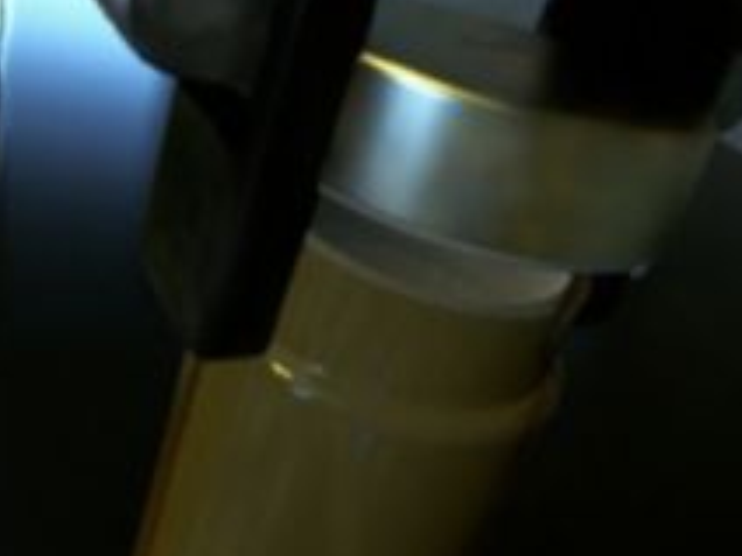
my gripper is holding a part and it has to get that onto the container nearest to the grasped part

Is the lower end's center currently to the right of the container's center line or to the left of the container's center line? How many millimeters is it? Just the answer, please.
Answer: 1.5 mm right
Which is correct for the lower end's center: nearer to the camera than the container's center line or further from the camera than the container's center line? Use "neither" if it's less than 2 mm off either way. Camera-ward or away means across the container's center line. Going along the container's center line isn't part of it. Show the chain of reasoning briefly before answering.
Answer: Lower end at (457, 166), container at (393, 297)
Gap along the axis ≈ 19.2 mm
Pushed straight on, it lands at (400, 315)
Its miss has a component of 14.4 px nearer to the camera
Scale that way ≈ 4.24 px/mm
Offset = 14.4 / 4.24 = 3.4 mm
Answer: nearer
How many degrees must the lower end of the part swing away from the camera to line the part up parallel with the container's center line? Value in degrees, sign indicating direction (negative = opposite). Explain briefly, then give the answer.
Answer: Lower end at (457, 166)
10 mm back along its center line: (487, 77)
If it were straight, that would be at (490, 78)
The difference has a component of 0.6 px further from the camera
At about 2.2 px/mm, that's 0.6 / 2.2 = 0.3 mm
Its tail end leans asin(0.3 / 10) = 2° that way, so its lower end points nearer to the camera
Answer: +2
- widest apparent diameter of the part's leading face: 434 px
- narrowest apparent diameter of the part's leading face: 132 px
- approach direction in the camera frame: [-0.29, 0.88, 0.38]
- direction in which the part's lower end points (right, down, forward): [-0.26, 0.90, 0.35]
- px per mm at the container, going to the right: 8.5
